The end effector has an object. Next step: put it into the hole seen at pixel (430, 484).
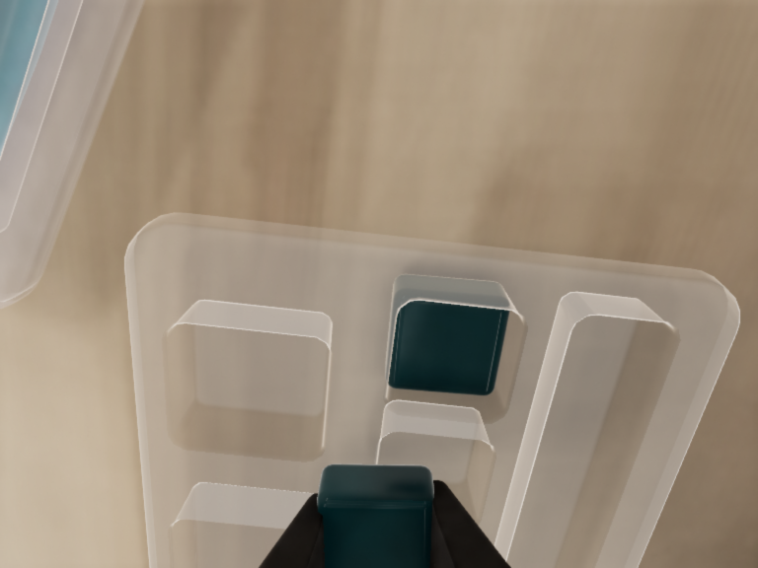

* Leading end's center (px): (377, 501)
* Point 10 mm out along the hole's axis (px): (433, 525)
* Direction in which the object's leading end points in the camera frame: [0.03, -0.40, 0.92]
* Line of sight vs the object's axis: 45 deg
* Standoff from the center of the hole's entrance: 3 mm
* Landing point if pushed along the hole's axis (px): (378, 490)
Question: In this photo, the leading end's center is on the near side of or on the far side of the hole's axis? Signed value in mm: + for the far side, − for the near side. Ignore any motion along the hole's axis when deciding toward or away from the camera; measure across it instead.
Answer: 1
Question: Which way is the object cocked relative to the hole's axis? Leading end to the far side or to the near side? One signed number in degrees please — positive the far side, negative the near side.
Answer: 1
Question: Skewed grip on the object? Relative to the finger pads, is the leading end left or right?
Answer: Right
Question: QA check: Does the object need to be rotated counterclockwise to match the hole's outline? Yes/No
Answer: No
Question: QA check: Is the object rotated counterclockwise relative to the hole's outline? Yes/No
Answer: Yes
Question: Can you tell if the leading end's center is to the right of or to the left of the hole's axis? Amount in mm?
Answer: 10 mm left
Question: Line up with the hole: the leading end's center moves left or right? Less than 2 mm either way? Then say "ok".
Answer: Right
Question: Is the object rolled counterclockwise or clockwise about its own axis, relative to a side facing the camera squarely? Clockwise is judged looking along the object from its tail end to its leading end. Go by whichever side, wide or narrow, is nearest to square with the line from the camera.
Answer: Counterclockwise
